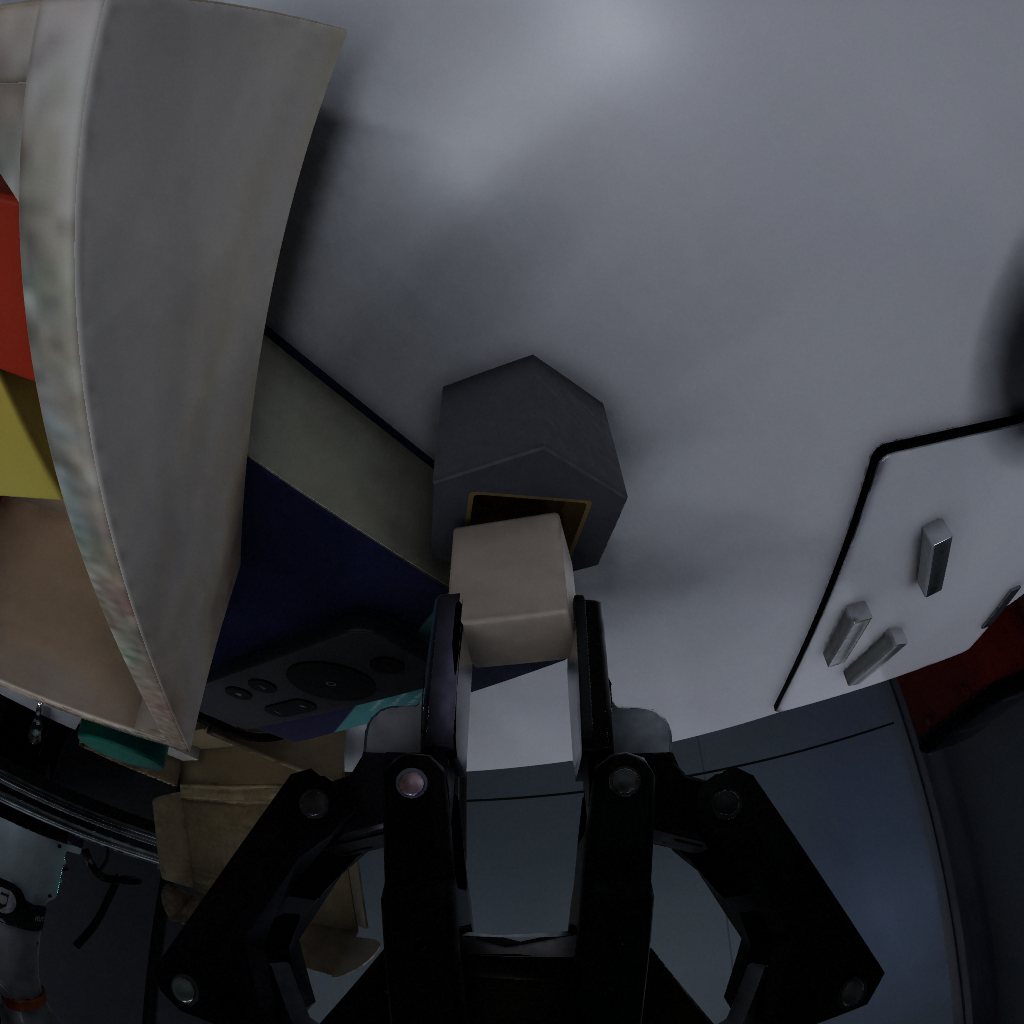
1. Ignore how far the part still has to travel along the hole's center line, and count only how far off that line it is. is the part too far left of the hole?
yes
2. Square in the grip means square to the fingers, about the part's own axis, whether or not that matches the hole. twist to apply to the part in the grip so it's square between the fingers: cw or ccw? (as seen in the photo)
cw
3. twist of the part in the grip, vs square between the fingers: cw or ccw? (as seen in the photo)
ccw
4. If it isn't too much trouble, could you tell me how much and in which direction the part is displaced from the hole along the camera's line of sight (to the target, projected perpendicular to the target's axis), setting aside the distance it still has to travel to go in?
2 mm away from the camera
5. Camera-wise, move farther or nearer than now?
Nearer
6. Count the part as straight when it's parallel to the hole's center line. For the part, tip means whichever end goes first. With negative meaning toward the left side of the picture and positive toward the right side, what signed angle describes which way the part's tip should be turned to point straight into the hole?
-3°
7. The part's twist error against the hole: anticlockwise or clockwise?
The twist error is anticlockwise.
